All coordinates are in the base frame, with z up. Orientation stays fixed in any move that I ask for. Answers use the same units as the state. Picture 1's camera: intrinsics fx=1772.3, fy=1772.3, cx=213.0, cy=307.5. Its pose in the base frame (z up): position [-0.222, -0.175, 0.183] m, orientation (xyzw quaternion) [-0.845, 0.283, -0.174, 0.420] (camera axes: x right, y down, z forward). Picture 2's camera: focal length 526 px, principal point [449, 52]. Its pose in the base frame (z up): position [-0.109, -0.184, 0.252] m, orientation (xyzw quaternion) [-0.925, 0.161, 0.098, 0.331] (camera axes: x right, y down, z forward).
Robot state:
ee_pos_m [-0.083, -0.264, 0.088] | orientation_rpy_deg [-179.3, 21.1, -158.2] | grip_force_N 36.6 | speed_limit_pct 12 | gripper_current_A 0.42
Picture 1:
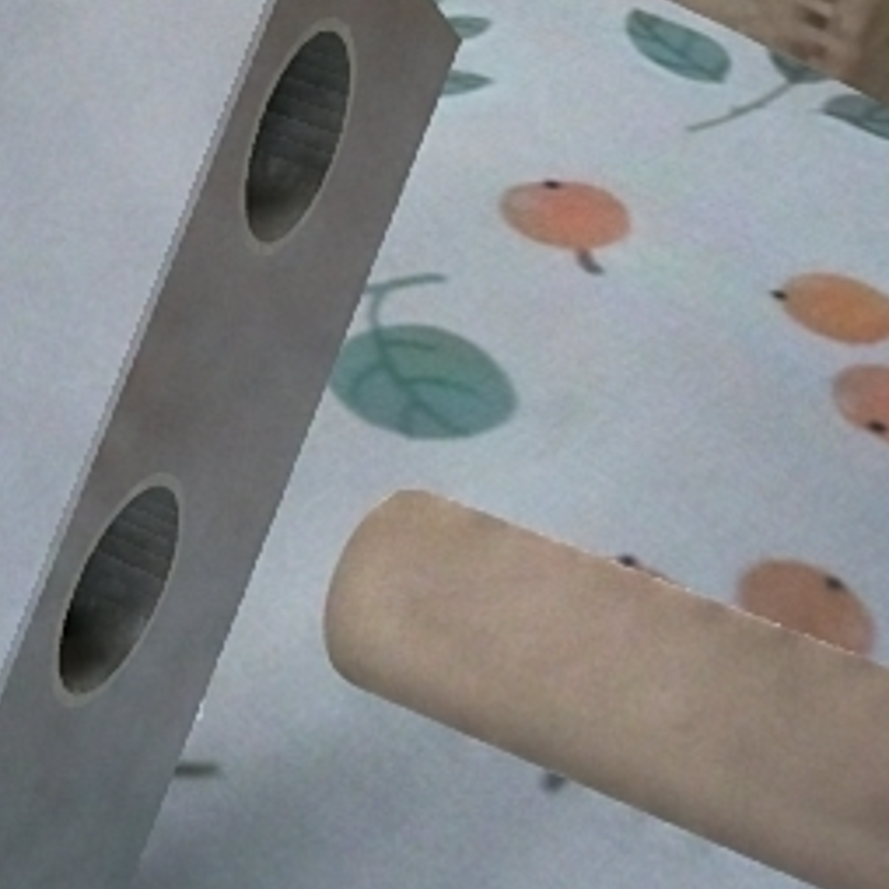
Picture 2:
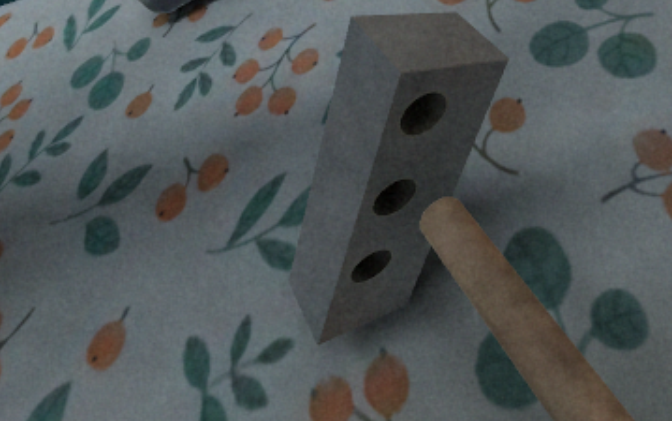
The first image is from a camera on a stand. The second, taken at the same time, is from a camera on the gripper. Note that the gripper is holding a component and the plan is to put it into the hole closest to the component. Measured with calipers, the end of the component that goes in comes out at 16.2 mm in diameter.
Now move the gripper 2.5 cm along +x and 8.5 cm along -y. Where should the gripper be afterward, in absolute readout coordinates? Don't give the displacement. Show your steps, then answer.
Now at [-0.083, -0.264, 0.088]
Move by [0.025, -0.085, 0.000]
x: -0.083 + 0.025 = -0.058
y: -0.264 - 0.085 = -0.349
z: 0.088 + 0.000 = 0.088
Final answer: [-0.058, -0.349, 0.088]
